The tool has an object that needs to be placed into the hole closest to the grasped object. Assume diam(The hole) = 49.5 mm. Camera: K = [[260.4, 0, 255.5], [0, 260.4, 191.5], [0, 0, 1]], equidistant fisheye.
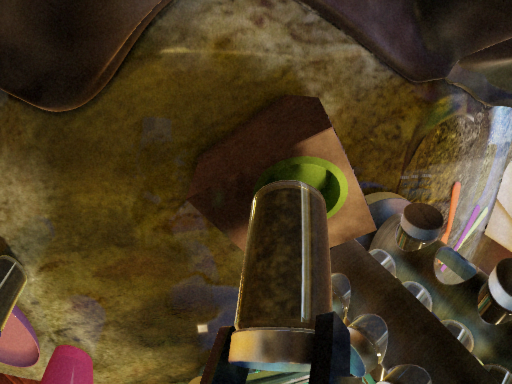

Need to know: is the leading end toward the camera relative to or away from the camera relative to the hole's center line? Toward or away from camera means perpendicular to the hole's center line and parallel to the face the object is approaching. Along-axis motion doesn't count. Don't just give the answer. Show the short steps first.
Leading end at (288, 204), hole at (301, 196)
Gap along the axis ≈ 7.4 mm
Pushed straight in, it lands at (288, 195)
Its miss has a component of 2.1 px toward the camera
Scale that way ≈ 1.18 px/mm
Offset = 2.1 / 1.18 = 1.8 mm
Answer: Toward
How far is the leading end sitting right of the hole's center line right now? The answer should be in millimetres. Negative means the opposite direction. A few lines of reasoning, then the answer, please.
Leading end at (288, 204), hole at (301, 196)
Gap along the axis ≈ 7.4 mm
Pushed straight in, it lands at (288, 195)
Its miss has a component of 13.0 px left
Scale that way ≈ 1.62 px/mm
Offset = 13.0 / 1.62 = 8.0 mm
Answer: -8.0
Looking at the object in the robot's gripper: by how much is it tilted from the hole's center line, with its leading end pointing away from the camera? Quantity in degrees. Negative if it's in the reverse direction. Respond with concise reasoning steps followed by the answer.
If it were straight, the object would be seen about 45° from end-on
It's seen about 49° from end-on
Its tail end leans 49 - 45 = 4° away from the camera, so its leading end points toward the camera
Answer: -4
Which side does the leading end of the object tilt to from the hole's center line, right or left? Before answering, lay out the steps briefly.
Leading end at (288, 204)
50 mm back along its center line: (286, 282)
If it were straight, that would be at (294, 278)
The difference has a component of 8.9 px left
At about 2.1 px/mm, that's 8.9 / 2.1 = 4.2 mm
Its tail end leans asin(4.2 / 50) = 5° that way, so its leading end points right
Answer: Right
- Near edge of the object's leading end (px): (284, 178)
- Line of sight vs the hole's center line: 44°
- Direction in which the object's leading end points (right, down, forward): [0.10, -0.72, 0.68]
